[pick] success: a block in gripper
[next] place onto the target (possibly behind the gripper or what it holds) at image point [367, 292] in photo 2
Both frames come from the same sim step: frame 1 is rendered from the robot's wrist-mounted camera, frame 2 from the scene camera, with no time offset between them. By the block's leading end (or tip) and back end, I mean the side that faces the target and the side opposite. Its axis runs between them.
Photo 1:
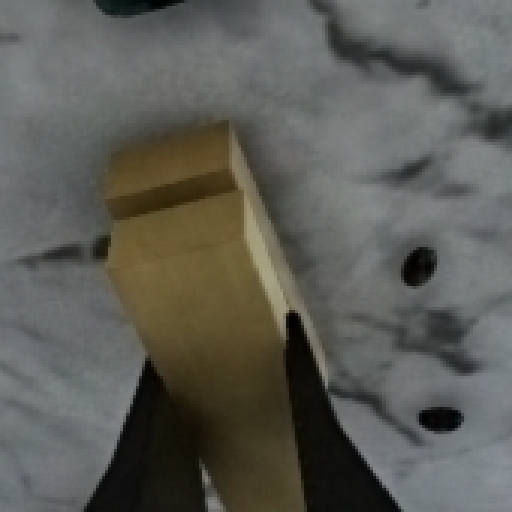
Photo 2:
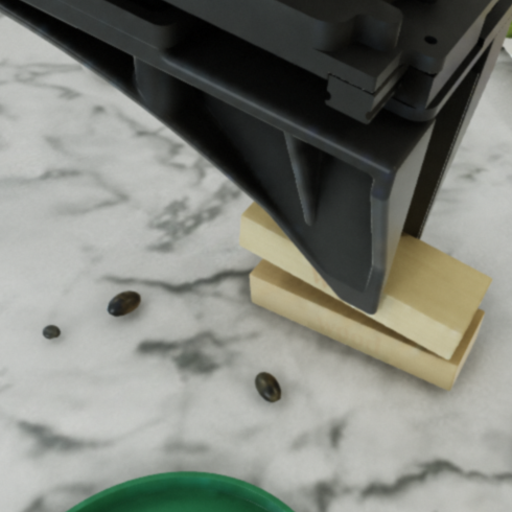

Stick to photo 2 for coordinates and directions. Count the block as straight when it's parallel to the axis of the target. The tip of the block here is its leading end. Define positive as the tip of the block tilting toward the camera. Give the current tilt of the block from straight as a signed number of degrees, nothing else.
-4

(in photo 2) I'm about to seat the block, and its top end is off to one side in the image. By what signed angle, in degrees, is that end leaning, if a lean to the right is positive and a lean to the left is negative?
7°

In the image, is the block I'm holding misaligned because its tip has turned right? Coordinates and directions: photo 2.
No

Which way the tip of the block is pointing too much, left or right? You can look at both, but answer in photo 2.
It points too much to the left.

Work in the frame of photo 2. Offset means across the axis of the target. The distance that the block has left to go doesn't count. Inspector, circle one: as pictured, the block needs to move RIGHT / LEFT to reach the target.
Right
